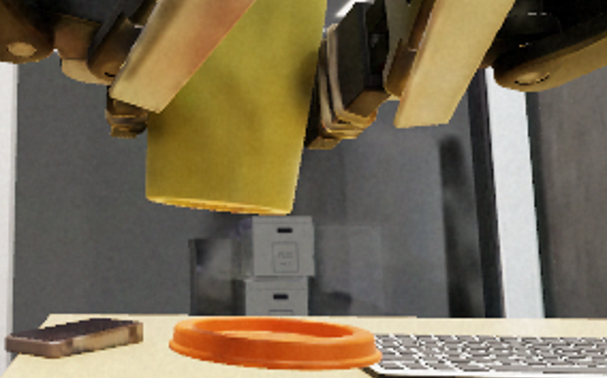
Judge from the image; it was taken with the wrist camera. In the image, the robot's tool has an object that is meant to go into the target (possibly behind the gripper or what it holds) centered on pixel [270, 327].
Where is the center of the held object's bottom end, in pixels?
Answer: (216, 206)
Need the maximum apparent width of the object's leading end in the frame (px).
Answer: 147 px
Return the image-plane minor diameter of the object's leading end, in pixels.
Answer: 9 px
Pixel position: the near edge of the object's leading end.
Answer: (213, 201)
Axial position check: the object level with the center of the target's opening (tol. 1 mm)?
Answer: No
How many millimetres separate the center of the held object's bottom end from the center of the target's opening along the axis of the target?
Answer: 30.6 mm
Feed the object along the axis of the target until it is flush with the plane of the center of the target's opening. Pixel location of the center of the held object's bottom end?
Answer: (218, 330)
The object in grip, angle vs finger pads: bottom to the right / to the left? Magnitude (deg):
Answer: Left, 3°
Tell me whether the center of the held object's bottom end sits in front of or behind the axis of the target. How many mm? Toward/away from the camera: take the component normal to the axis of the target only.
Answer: Unclear from this view: probably between 15.0 mm in front and 2.0 mm behind. I'd look again from closer, or from another side.
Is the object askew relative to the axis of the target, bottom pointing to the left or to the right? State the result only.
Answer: Left
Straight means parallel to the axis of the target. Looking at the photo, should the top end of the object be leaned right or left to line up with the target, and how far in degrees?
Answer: Left, 6°
